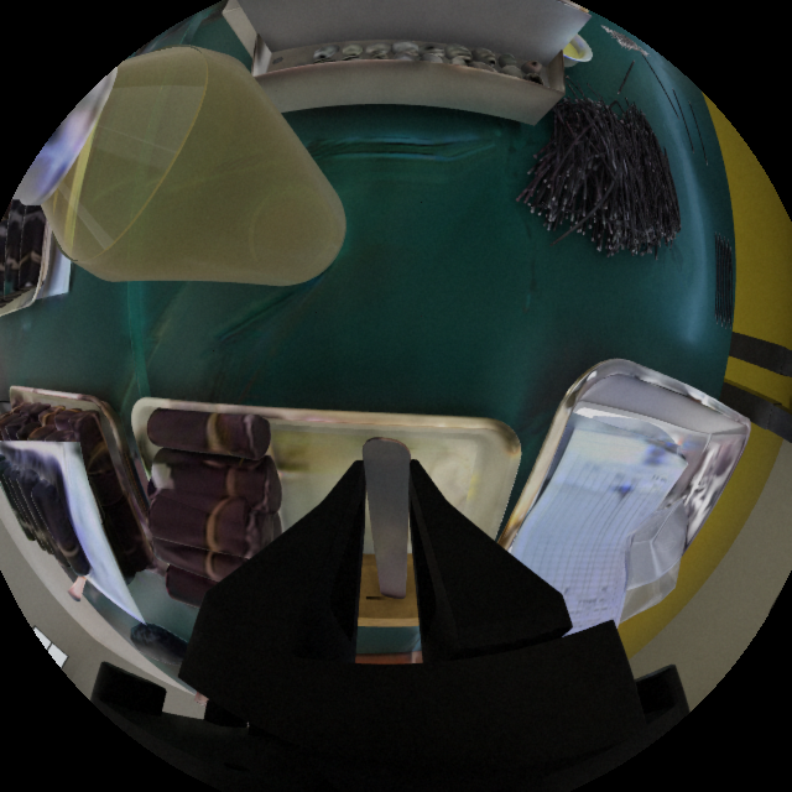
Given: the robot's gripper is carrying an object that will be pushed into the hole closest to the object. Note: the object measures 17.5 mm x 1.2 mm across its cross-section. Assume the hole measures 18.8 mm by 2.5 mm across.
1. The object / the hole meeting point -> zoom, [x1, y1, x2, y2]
[320, 520, 450, 650]
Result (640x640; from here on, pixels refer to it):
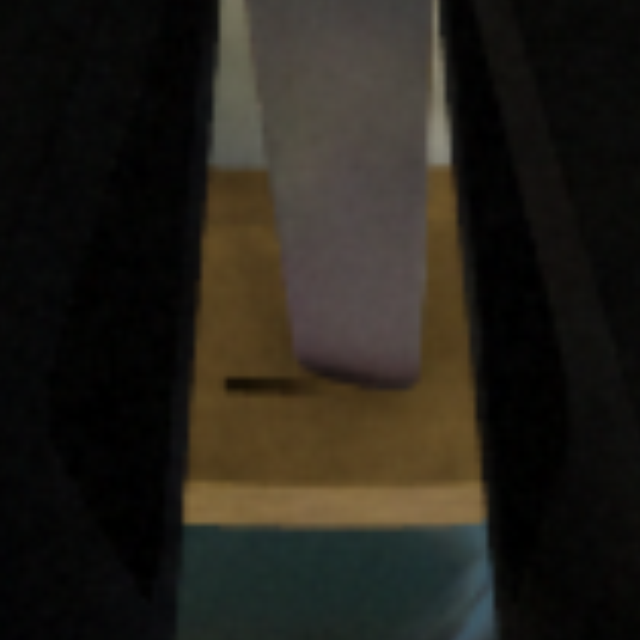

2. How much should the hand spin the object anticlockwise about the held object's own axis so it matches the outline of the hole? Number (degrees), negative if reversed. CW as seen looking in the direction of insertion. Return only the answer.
12

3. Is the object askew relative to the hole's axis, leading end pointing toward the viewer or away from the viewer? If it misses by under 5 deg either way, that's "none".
none

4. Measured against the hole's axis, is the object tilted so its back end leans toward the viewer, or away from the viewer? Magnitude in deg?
away, 4 deg

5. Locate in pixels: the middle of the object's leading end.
(358, 383)

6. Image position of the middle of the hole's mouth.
(289, 386)

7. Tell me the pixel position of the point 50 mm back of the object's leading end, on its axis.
(350, 242)

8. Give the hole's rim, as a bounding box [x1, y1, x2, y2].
[224, 377, 355, 394]

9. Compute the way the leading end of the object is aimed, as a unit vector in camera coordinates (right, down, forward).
[0.01, 0.86, 0.52]

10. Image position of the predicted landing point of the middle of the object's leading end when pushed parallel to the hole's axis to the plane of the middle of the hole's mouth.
(358, 385)

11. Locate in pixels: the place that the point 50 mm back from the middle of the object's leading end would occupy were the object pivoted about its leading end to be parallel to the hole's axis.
(354, 266)
